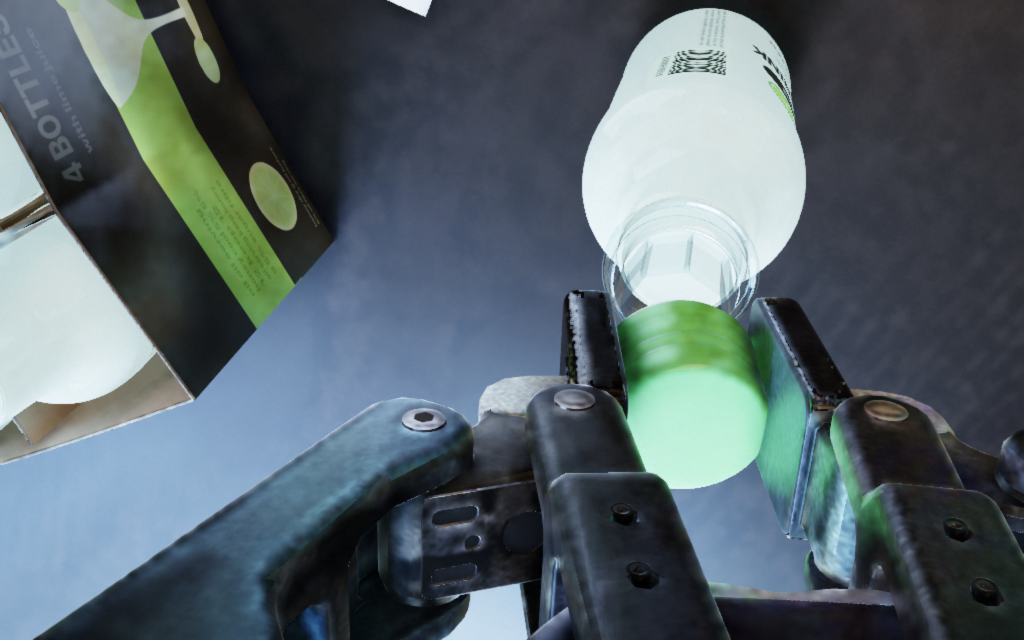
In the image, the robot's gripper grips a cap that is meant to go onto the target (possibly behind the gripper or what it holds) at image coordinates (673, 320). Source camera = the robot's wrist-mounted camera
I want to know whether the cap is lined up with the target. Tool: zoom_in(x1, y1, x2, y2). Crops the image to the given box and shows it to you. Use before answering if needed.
zoom_in(510, 210, 800, 500)
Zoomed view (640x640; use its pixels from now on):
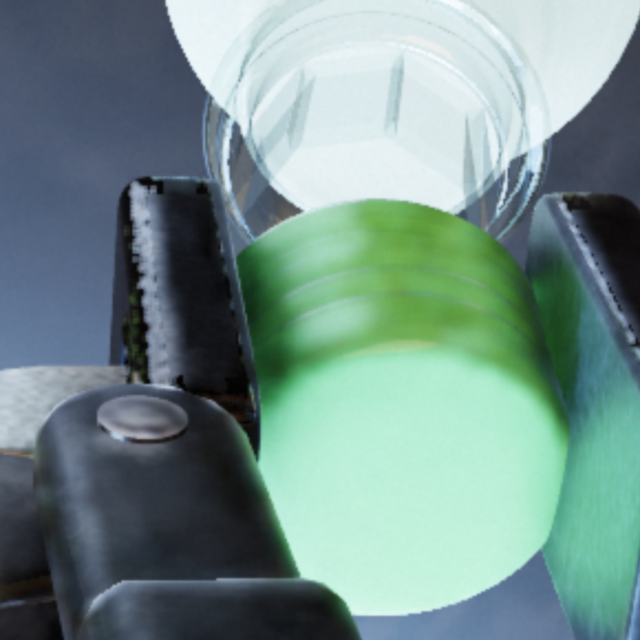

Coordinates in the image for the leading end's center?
[364, 335]

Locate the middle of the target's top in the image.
[359, 242]

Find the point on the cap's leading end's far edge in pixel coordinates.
[342, 469]

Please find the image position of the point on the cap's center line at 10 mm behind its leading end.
[379, 418]

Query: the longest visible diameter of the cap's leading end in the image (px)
347 px

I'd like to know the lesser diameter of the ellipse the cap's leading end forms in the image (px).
276 px

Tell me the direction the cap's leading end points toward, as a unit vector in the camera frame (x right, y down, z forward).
[0.02, -0.55, 0.83]

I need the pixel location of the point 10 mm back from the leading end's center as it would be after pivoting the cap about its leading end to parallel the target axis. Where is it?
[356, 402]

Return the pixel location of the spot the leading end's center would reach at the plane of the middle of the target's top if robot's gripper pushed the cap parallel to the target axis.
[367, 316]

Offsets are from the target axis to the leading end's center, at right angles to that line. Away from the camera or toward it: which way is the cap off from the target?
away

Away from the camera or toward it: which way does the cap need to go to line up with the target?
toward

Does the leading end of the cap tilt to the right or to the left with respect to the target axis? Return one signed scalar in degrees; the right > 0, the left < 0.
-10

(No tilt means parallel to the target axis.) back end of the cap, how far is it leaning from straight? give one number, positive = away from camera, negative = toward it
+7°

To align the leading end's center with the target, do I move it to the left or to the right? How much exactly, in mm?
Left, 1 mm

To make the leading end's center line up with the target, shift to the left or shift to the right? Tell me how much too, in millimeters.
Left, 1 mm
